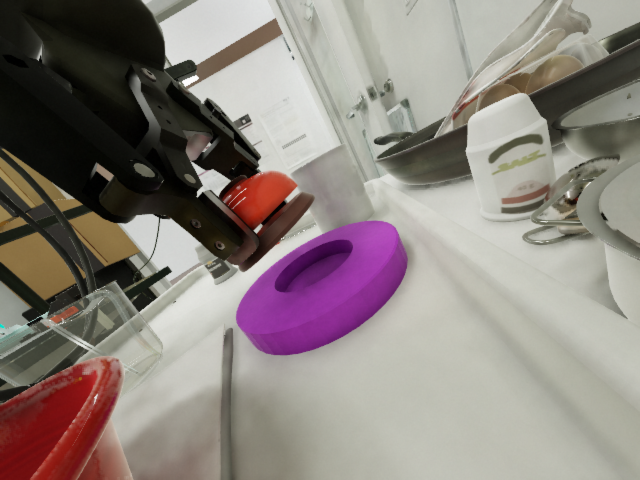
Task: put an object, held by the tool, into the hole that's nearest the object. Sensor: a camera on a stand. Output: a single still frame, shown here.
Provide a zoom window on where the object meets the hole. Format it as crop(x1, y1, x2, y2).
crop(180, 100, 430, 350)
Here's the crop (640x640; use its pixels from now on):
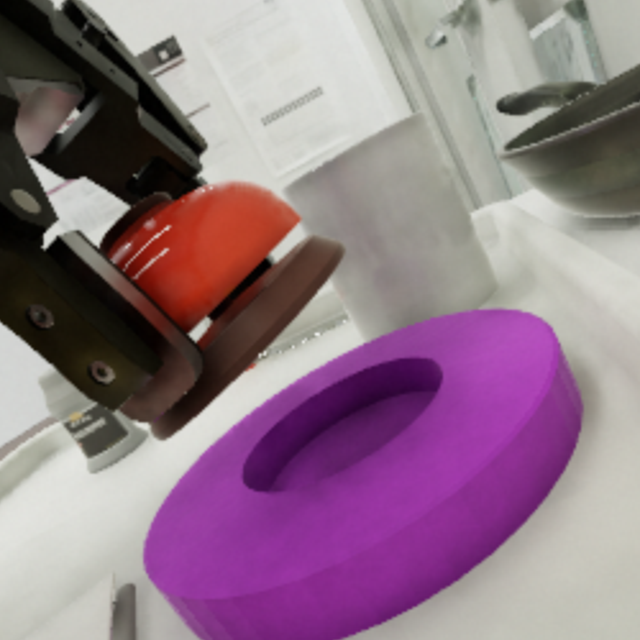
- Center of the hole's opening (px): (339, 417)
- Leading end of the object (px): (255, 342)
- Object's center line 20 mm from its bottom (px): (199, 290)
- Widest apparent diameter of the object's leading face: 268 px
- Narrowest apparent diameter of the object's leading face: 25 px
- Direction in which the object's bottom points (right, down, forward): [0.69, 0.68, 0.25]
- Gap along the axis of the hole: 38.2 mm
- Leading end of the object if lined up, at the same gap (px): (280, 317)
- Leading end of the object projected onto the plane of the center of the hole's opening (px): (322, 452)

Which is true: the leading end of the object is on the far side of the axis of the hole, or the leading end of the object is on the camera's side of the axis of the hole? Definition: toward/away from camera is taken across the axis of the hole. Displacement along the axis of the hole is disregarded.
Camera's side
